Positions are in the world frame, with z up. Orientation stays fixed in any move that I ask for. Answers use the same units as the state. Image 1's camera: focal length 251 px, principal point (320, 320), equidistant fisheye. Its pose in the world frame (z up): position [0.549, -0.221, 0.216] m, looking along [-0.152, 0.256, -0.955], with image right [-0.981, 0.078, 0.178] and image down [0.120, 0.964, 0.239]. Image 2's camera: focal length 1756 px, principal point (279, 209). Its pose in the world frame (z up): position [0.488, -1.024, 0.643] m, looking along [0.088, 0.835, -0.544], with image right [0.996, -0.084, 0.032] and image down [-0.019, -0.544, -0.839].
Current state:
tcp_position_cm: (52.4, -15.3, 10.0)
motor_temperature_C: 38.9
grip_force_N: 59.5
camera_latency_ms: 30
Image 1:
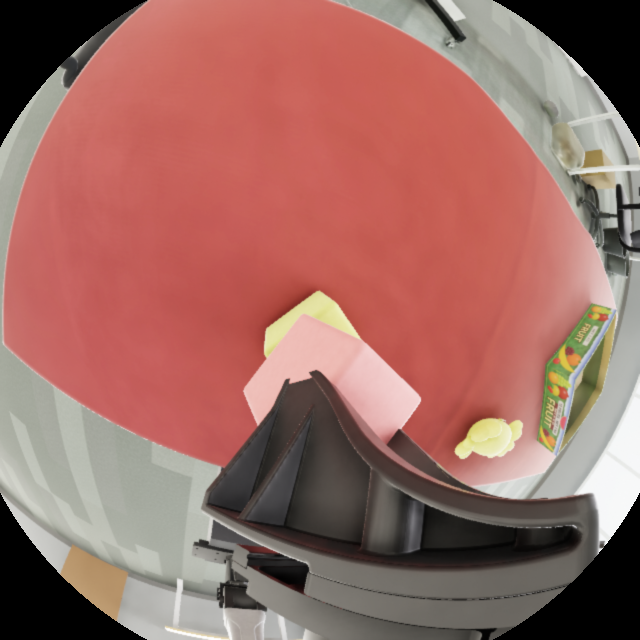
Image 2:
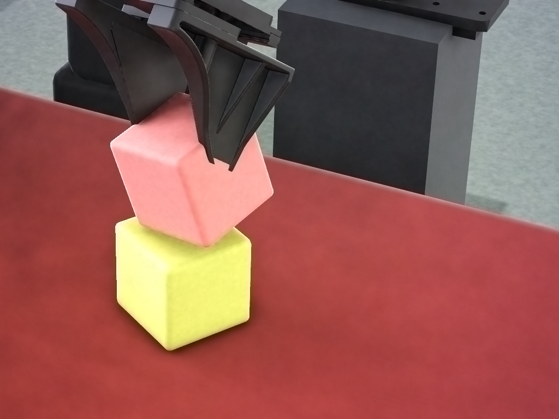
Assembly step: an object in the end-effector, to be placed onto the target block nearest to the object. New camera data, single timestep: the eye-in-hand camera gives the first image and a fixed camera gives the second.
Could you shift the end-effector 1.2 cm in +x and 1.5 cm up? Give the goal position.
(53.6, -15.3, 11.5)
